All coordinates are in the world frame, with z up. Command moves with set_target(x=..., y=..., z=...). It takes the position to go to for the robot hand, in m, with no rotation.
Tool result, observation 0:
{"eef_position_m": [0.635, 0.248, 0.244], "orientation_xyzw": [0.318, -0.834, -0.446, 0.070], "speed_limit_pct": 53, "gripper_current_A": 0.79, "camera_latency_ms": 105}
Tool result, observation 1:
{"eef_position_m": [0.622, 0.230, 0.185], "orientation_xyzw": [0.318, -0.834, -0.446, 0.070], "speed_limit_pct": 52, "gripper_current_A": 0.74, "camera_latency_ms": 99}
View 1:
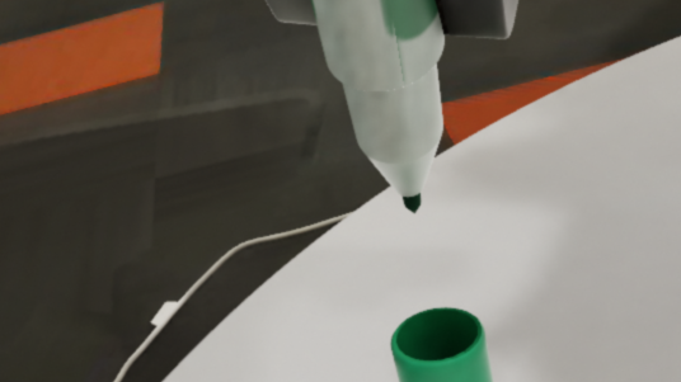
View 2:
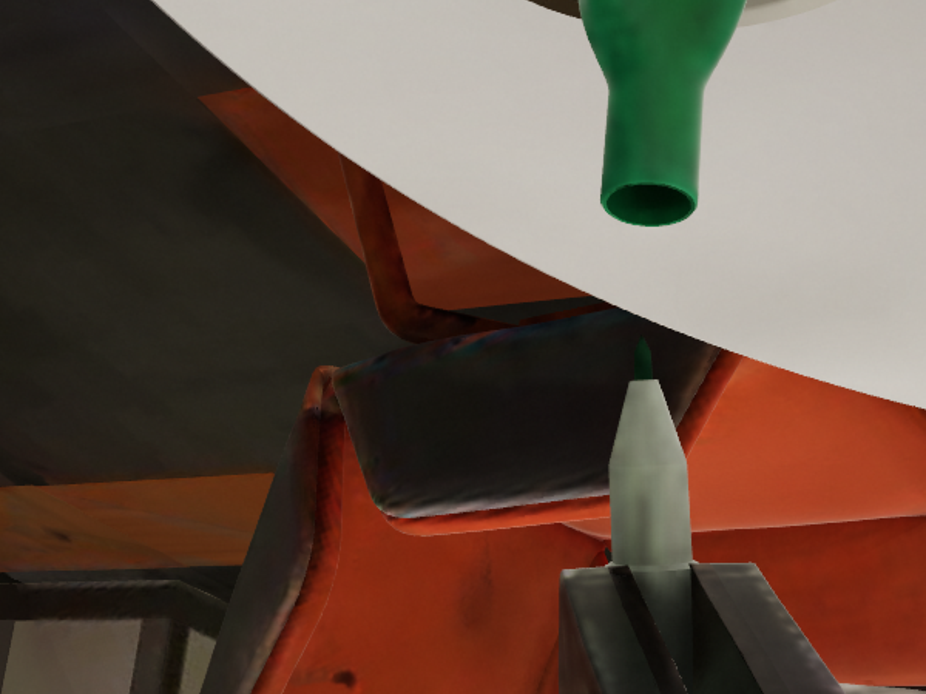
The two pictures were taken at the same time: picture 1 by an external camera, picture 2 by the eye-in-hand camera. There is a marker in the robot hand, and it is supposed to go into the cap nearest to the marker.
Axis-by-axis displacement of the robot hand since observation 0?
[-0.013, -0.018, -0.059]
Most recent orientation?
[0.318, -0.834, -0.446, 0.070]
